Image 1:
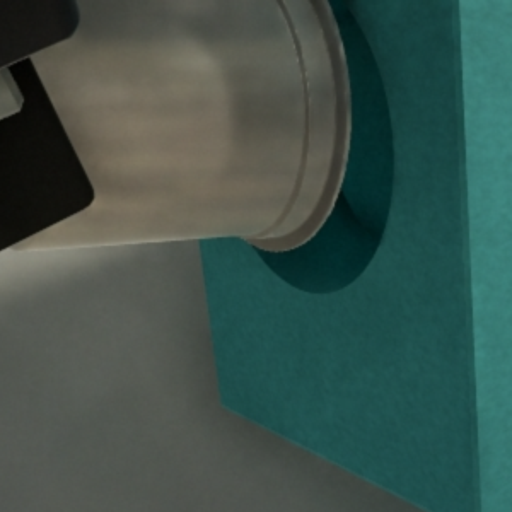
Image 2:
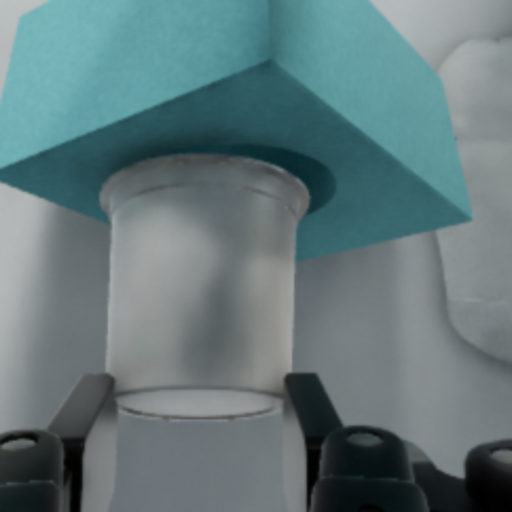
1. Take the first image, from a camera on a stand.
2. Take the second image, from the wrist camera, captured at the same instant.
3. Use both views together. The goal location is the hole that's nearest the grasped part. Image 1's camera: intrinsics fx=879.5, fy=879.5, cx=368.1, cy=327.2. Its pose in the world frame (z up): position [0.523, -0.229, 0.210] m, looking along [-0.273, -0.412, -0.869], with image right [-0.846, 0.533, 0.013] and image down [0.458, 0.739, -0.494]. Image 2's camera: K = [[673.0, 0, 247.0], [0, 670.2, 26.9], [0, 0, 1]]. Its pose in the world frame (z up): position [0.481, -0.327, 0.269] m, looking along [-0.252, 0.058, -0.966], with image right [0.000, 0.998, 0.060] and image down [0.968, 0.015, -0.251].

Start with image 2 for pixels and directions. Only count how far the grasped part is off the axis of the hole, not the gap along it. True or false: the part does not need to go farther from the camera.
False
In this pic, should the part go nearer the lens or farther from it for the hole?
Farther
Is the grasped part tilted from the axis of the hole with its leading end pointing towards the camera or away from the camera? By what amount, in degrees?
Away, 2.0°
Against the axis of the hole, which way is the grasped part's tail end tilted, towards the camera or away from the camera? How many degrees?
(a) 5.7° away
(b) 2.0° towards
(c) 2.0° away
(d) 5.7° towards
b
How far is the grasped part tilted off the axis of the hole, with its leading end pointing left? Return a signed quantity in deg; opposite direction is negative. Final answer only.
-1.0
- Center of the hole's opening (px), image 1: (291, 139)
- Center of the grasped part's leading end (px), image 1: (259, 101)
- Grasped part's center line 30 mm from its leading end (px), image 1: (85, 112)
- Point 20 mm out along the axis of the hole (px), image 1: (185, 154)
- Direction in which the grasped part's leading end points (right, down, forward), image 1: [0.78, -0.21, 0.59]
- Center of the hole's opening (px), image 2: (229, 192)
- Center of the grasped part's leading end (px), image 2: (205, 201)
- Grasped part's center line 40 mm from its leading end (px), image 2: (199, 384)
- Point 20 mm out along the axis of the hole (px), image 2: (230, 273)
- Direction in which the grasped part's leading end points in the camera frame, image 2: [-0.01, -0.78, 0.62]
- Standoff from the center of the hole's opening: 4 mm
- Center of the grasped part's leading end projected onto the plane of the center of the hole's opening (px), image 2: (205, 186)
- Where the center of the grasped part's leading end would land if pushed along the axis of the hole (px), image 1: (279, 99)
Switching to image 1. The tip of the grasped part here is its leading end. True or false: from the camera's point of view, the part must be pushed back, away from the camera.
False
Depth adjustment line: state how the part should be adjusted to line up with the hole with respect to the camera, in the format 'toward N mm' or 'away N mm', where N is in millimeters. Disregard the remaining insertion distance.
toward 2 mm
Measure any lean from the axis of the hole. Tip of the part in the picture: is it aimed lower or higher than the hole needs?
lower
